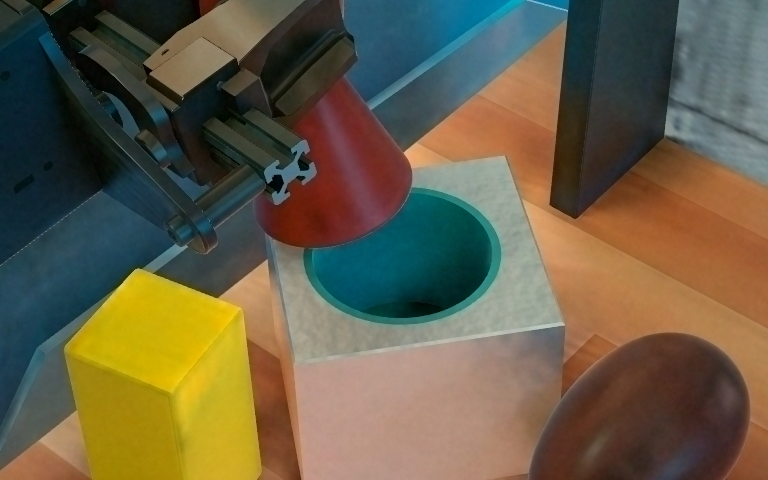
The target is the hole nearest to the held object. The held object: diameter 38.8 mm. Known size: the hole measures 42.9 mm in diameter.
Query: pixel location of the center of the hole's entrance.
(402, 253)
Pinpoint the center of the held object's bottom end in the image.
(333, 193)
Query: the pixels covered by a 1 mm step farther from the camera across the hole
2.9
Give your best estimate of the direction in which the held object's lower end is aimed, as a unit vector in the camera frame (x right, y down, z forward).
[0.22, 0.72, 0.66]
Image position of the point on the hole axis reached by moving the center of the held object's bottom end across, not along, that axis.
(401, 215)
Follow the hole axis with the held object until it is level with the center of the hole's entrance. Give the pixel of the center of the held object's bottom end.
(335, 230)
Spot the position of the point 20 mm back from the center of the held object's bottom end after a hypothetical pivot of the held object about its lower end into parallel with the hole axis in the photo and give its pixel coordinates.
(329, 128)
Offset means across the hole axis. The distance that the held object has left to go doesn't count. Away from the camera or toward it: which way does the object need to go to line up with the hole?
toward
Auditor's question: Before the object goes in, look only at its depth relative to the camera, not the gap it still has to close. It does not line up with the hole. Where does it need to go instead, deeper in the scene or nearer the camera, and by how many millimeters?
Nearer the camera, 9 mm
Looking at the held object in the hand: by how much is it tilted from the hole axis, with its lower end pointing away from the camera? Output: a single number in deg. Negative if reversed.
-1
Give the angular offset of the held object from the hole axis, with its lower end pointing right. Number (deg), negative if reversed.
11
